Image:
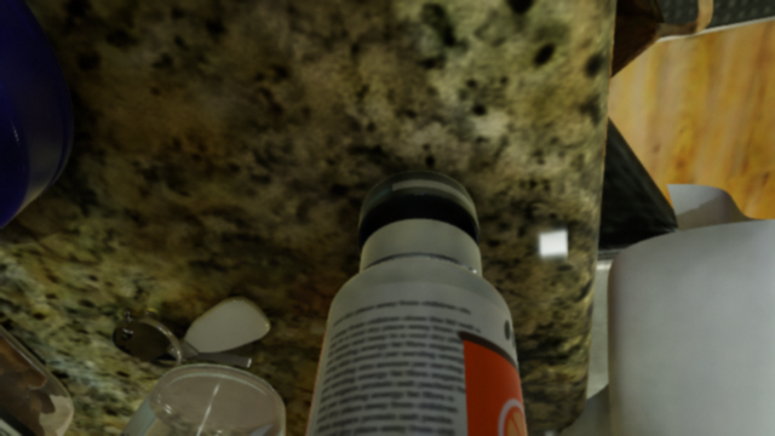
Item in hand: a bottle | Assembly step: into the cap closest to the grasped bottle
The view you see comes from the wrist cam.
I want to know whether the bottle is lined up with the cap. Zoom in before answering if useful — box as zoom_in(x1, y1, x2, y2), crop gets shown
zoom_in(210, 76, 570, 436)
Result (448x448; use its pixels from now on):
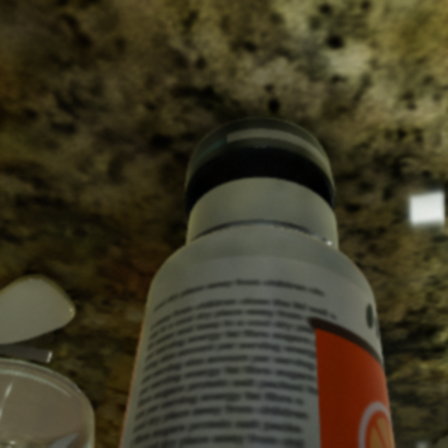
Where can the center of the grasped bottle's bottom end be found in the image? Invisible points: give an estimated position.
(262, 229)
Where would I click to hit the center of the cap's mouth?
(258, 207)
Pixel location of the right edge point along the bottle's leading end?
(336, 230)
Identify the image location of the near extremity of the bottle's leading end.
(260, 177)
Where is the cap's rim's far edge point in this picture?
(260, 257)
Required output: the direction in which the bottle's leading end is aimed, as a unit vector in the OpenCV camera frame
[0.07, -0.71, 0.70]
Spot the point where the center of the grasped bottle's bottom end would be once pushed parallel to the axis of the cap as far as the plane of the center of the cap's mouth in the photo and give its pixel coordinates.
(261, 206)
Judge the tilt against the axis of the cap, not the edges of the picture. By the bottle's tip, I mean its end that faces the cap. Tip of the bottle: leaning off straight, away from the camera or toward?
Toward
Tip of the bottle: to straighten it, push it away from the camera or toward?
Away
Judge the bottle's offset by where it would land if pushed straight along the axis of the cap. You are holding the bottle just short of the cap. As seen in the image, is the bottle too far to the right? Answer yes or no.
Yes
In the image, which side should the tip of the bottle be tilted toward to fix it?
Left
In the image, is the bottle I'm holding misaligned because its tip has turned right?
Yes
